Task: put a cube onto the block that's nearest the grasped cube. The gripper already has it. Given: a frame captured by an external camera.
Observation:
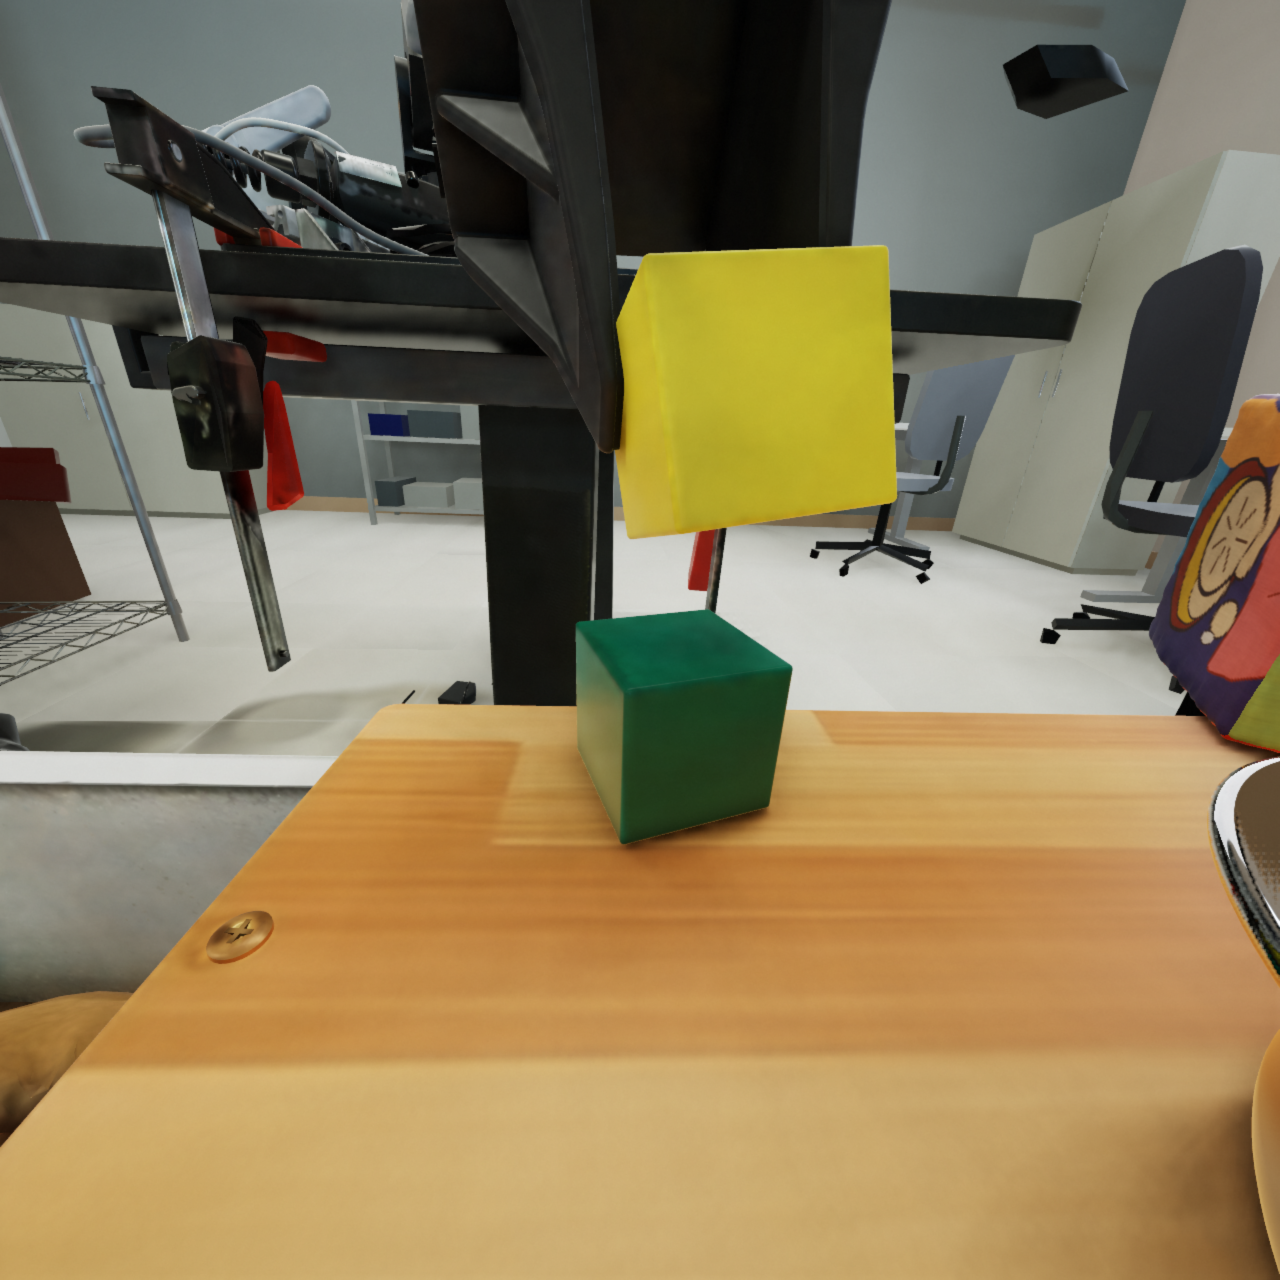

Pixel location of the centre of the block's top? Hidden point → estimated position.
(676, 641)

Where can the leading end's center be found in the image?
(743, 523)

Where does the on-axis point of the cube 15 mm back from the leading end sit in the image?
(732, 416)

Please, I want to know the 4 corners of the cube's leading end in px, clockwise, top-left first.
(626, 540), (784, 516), (900, 501), (678, 534)

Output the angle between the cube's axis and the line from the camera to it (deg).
89°

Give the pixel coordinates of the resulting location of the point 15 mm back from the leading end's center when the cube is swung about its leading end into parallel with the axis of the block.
(756, 413)

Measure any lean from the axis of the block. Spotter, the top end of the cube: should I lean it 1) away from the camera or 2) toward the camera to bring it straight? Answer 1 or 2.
2

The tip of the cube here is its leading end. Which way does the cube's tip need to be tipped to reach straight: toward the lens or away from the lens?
Away from the lens, by 9°.

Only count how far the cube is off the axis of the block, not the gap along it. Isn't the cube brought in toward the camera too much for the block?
Yes

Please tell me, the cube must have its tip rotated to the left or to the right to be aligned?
To the left.

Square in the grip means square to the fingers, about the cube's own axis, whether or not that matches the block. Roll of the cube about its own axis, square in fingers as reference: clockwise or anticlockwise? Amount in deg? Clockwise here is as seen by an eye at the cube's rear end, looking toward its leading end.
Anticlockwise, 1°

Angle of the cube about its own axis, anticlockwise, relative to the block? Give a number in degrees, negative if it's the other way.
-7

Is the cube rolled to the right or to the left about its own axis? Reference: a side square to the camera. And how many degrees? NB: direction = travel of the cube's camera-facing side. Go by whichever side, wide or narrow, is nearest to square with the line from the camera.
Right, 24°

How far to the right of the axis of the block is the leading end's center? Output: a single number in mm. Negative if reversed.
8.8

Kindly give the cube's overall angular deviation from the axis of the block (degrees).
15°
